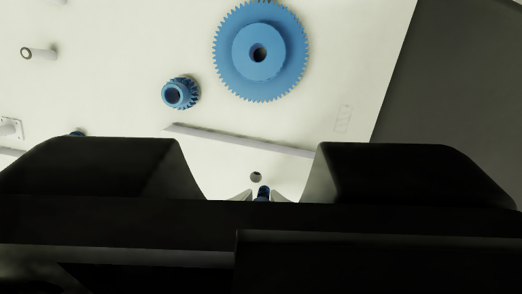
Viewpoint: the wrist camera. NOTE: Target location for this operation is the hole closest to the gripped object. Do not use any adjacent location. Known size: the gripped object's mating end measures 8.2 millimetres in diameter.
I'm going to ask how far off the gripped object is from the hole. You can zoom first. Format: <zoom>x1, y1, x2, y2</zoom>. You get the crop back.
<zoom>230, 140, 330, 240</zoom>
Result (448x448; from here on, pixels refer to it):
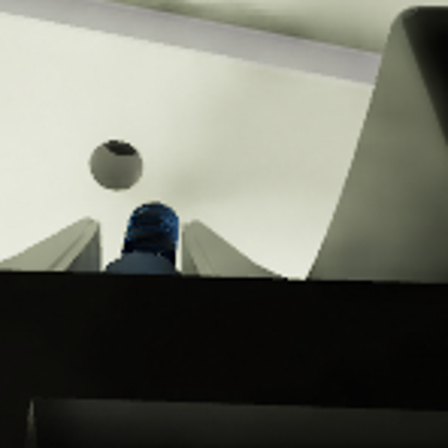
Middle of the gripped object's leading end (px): (154, 223)
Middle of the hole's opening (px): (116, 166)
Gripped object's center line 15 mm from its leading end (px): (145, 272)
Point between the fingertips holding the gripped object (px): (137, 243)
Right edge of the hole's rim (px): (142, 171)
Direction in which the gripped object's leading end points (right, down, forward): [0.10, -0.29, 0.95]
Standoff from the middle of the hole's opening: 8.7 mm
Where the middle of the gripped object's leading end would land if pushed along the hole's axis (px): (157, 198)
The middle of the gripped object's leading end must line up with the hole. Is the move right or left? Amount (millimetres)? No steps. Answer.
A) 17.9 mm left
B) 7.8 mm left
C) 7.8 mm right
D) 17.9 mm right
B
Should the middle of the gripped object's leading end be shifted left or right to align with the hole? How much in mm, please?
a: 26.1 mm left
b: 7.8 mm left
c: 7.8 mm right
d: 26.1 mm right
b
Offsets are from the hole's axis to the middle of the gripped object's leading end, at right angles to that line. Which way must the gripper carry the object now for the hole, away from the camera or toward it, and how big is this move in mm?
Toward the camera, 4.4 mm.
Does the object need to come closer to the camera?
Yes.
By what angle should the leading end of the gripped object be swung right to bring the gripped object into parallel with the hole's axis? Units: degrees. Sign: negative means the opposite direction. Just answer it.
-1
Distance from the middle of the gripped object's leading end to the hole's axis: 9.0 mm
